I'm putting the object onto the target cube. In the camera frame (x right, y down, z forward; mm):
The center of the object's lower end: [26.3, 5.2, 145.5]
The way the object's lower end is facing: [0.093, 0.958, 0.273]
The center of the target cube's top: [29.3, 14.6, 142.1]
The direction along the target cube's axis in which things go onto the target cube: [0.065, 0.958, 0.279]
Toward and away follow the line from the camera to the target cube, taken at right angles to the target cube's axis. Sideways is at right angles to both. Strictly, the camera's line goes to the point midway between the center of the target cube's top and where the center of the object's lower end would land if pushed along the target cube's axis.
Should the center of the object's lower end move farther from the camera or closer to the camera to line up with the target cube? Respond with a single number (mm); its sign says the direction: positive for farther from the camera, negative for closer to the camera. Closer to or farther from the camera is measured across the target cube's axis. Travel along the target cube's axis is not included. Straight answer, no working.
-5

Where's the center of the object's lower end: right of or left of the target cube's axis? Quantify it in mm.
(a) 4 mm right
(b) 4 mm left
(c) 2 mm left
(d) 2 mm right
b

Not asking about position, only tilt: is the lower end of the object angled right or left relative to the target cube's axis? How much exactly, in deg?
Right, 2°
